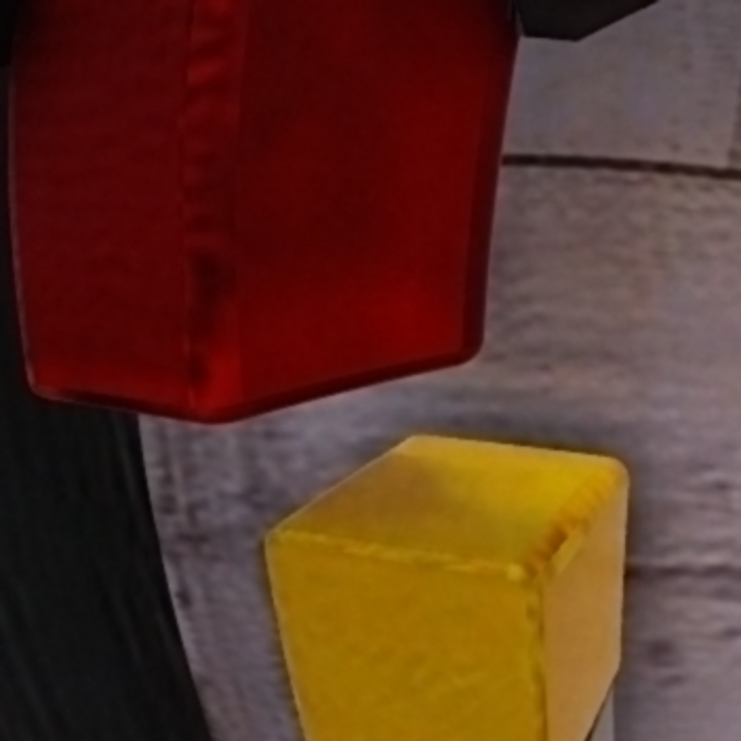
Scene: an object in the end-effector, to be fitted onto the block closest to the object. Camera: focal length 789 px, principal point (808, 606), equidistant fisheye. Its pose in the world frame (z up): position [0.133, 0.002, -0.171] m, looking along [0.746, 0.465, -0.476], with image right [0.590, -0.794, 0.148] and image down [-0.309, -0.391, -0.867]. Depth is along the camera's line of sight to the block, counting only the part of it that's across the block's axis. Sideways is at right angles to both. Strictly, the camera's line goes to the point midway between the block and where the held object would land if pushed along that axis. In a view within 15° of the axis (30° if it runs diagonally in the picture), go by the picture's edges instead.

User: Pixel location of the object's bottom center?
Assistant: (267, 332)
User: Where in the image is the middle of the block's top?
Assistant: (458, 486)
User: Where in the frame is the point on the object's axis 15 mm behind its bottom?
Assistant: (268, 155)
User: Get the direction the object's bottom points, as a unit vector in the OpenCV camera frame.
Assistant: [-0.21, 0.81, 0.55]
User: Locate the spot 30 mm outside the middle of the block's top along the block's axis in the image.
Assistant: (466, 175)
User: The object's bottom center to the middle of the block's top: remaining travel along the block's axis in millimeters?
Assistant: 17 mm
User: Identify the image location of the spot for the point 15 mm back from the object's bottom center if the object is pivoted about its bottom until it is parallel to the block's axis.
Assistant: (269, 155)
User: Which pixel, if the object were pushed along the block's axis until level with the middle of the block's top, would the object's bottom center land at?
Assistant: (284, 520)
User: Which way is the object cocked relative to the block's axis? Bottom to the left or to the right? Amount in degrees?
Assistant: 0.5 degrees left
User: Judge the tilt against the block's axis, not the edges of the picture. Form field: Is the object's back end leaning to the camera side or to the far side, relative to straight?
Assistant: The back end leans 6.5° to the camera side.
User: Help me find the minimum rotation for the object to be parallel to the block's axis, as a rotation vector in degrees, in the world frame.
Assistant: [-6, 2, 0]
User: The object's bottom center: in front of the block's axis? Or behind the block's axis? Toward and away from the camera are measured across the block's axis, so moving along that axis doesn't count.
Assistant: in front
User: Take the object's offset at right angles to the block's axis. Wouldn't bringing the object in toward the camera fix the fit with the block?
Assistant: No
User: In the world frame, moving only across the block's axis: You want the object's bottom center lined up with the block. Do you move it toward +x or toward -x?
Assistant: +x
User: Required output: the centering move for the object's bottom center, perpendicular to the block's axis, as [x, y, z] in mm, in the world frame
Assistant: [17.5, -3.5, 0.0]
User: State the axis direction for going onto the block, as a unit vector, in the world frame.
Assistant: [0.00, 0.00, -1.00]
